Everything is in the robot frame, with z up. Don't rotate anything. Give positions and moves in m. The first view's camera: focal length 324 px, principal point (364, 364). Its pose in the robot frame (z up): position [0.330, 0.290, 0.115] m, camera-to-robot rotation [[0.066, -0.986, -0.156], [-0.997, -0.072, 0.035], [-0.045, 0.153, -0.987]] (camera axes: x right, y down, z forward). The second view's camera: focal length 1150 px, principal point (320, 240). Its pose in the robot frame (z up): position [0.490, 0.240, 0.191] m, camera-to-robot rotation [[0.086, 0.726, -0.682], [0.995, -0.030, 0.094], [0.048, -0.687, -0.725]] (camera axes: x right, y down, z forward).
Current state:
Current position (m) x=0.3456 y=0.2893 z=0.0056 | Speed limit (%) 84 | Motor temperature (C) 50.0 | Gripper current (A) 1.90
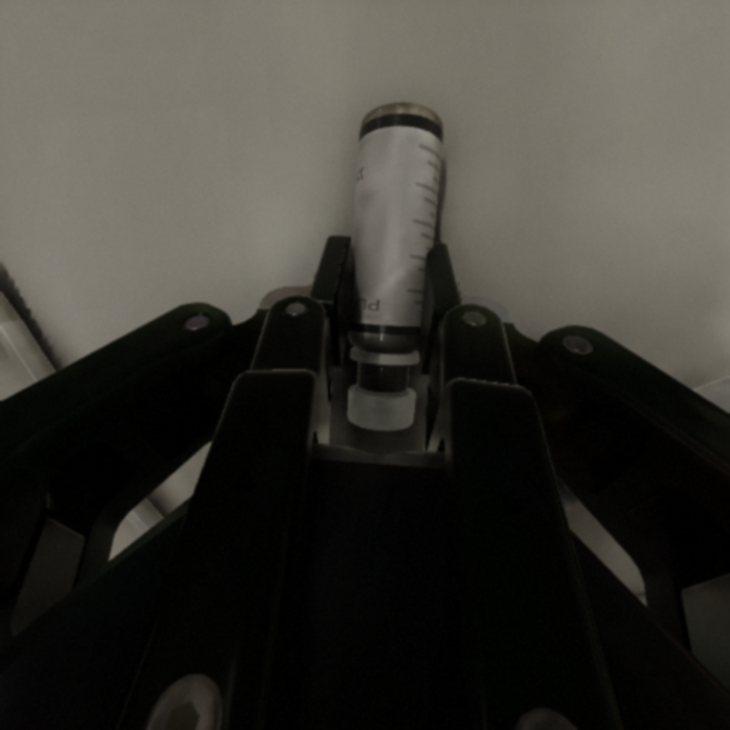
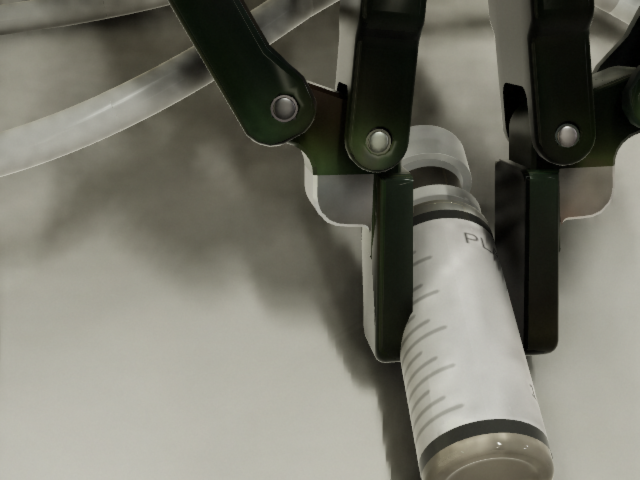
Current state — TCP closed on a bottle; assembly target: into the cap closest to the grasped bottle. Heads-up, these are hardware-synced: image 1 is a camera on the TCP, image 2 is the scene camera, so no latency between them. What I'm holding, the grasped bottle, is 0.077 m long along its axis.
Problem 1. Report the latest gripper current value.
1.90 A
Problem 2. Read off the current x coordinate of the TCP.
0.3456
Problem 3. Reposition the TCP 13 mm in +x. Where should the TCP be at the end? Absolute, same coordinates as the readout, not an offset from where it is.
x=0.3586 y=0.2893 z=0.0056
